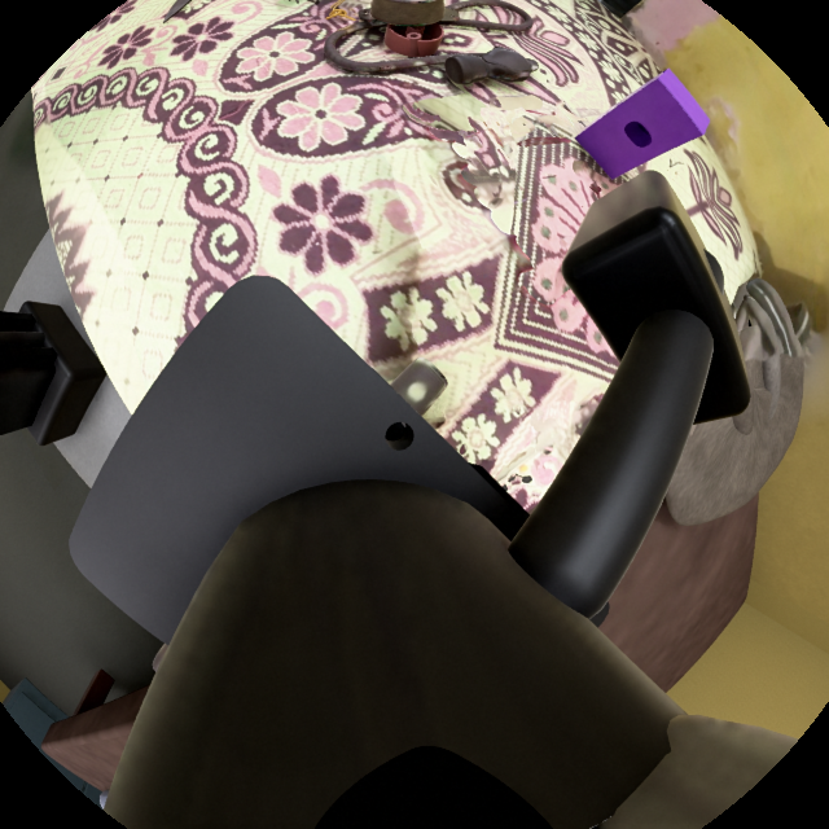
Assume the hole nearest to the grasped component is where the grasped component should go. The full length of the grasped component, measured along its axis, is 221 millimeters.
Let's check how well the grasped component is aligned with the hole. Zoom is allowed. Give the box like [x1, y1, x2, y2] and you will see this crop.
[300, 90, 720, 510]
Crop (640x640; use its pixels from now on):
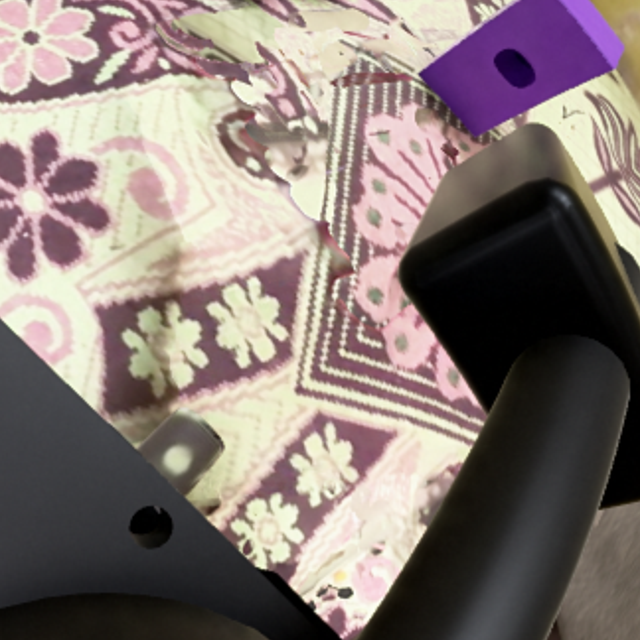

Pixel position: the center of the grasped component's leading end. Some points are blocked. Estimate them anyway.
(203, 427)

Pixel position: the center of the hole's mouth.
(514, 68)

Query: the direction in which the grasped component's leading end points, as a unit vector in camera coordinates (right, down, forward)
[0.66, -0.73, 0.16]

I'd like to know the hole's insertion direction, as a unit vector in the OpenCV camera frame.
[0.63, -0.78, 0.02]

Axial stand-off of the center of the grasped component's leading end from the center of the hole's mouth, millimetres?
222 mm

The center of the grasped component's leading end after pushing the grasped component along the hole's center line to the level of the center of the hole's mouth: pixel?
(492, 79)

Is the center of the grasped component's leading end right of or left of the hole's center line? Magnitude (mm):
Left, 5 mm

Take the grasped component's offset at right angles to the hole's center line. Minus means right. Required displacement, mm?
-5 mm

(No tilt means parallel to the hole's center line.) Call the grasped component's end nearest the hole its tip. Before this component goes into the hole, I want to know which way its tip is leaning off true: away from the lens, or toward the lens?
Away from the lens

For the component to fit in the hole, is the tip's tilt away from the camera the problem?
Yes

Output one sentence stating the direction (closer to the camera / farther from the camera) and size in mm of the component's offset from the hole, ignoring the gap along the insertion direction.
The component is 14 mm farther from the camera.

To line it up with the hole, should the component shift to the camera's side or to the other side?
the camera's side
